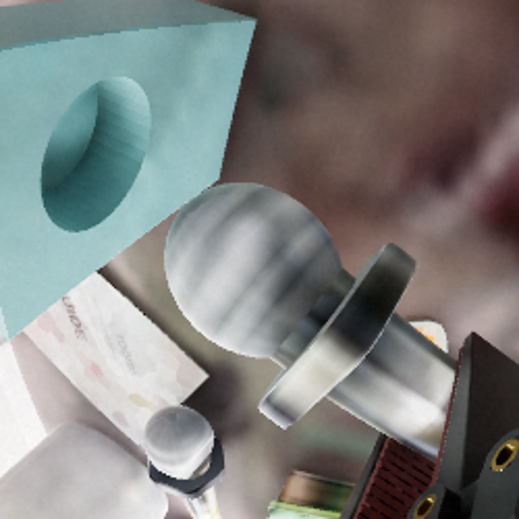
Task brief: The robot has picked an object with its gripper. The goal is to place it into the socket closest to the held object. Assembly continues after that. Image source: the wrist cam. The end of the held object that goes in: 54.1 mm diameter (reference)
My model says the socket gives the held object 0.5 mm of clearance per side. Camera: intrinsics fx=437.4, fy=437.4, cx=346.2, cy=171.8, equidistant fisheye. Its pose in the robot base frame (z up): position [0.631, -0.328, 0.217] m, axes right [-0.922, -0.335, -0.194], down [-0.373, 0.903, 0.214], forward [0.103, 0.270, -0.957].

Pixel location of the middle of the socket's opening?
(101, 156)

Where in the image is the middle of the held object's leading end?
(186, 211)

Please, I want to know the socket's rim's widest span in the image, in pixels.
165 px

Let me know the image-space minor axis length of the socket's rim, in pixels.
94 px

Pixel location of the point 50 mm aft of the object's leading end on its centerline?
(298, 306)

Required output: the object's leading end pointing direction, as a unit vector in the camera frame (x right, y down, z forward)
[-0.79, -0.61, 0.11]

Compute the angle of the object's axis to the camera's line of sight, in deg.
71°

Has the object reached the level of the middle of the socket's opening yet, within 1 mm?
no

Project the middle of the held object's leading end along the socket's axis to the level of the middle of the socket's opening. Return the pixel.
(120, 177)

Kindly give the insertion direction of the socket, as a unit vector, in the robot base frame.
[1.00, 0.00, 0.00]

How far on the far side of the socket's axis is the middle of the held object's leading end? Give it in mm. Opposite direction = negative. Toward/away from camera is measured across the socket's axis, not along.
17

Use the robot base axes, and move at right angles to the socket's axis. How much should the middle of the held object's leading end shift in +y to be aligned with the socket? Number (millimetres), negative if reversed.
-11

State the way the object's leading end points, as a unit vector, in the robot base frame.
[0.96, -0.26, -0.08]

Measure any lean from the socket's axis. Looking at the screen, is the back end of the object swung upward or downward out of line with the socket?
downward

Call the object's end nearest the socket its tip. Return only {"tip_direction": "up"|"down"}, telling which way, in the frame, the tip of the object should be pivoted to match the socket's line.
{"tip_direction": "down"}

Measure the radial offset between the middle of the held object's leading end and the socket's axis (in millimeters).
17 mm
